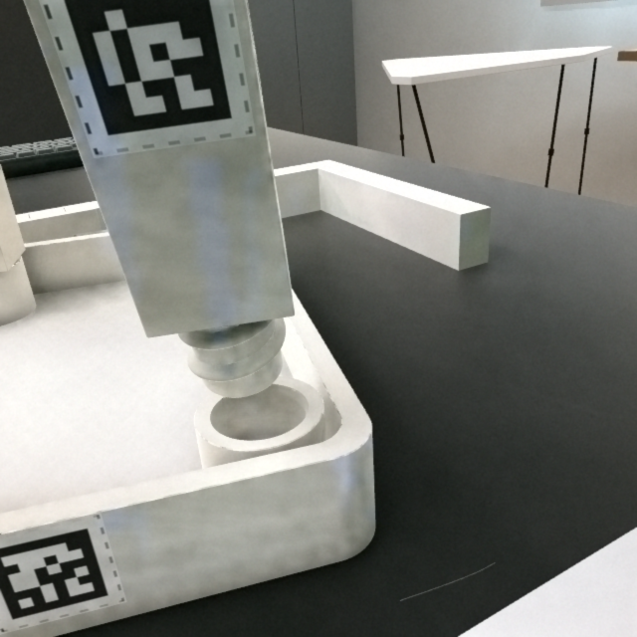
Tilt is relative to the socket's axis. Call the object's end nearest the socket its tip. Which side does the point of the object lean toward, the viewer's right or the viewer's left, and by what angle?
The viewer's right, 4°
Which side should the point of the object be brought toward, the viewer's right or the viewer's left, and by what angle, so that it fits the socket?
The viewer's left, 4°
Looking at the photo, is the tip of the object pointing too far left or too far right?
It's pointing too far right.
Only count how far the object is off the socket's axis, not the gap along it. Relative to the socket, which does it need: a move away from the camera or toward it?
toward
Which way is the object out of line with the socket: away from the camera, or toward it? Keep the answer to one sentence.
It is out of line away from the camera.
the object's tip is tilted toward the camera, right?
no
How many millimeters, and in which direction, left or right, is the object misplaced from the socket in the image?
2.6 mm, left
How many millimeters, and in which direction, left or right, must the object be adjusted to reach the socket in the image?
2.6 mm, right
